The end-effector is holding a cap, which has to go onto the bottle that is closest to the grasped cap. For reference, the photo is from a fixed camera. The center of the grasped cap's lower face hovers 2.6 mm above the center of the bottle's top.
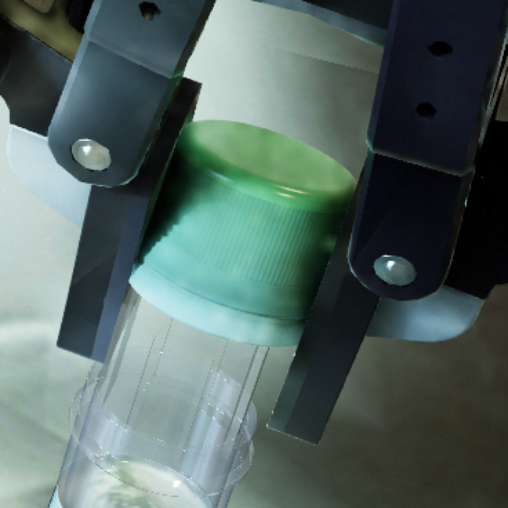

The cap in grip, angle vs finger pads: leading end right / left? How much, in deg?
0 degrees
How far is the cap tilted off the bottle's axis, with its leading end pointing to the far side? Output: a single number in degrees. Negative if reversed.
-10
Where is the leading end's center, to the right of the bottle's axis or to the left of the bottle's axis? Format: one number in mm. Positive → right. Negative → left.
1.8
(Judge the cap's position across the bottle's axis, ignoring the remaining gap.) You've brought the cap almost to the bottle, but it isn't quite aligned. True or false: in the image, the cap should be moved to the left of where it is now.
True
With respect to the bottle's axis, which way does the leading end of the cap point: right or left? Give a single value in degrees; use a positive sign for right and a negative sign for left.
-1
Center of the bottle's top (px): (200, 315)
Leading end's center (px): (219, 300)
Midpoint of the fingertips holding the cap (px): (206, 349)
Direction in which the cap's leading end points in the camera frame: [-0.31, 0.89, 0.33]
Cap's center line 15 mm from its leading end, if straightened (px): (253, 202)
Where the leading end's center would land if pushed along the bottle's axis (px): (214, 316)
